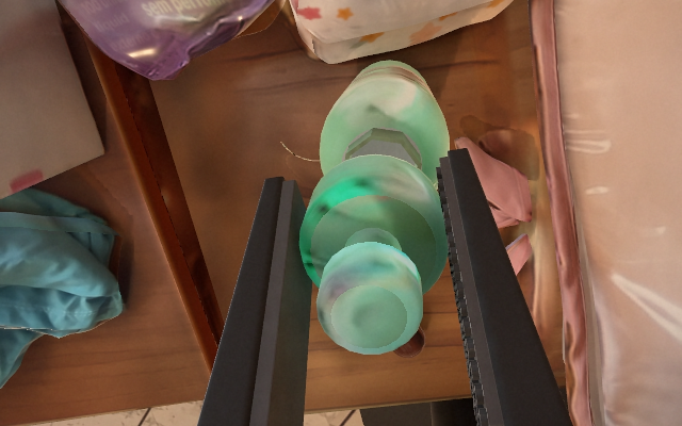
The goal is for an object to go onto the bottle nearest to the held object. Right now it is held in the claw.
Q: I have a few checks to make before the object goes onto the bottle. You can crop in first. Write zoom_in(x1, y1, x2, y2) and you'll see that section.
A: zoom_in(280, 70, 580, 370)
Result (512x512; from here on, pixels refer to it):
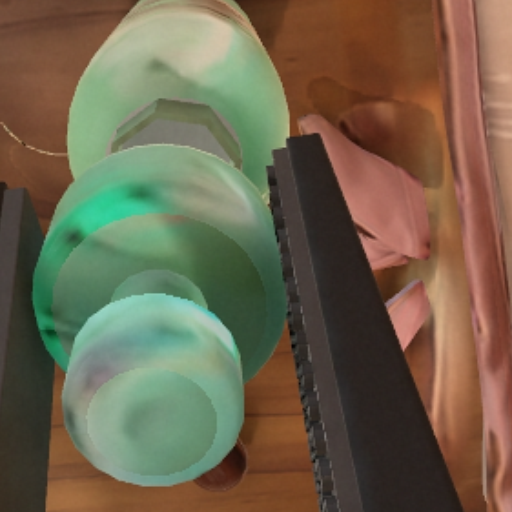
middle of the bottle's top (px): (172, 178)
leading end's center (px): (161, 252)
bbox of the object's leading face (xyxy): [48, 142, 277, 350]
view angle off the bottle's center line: 15 deg
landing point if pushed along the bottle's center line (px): (173, 162)

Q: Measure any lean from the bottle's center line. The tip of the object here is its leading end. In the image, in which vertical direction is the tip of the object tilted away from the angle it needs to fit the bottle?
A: Up

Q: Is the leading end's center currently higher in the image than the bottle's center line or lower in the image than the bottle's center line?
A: higher

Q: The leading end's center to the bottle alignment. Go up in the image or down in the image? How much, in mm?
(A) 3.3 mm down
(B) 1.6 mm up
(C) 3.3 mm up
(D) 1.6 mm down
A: A
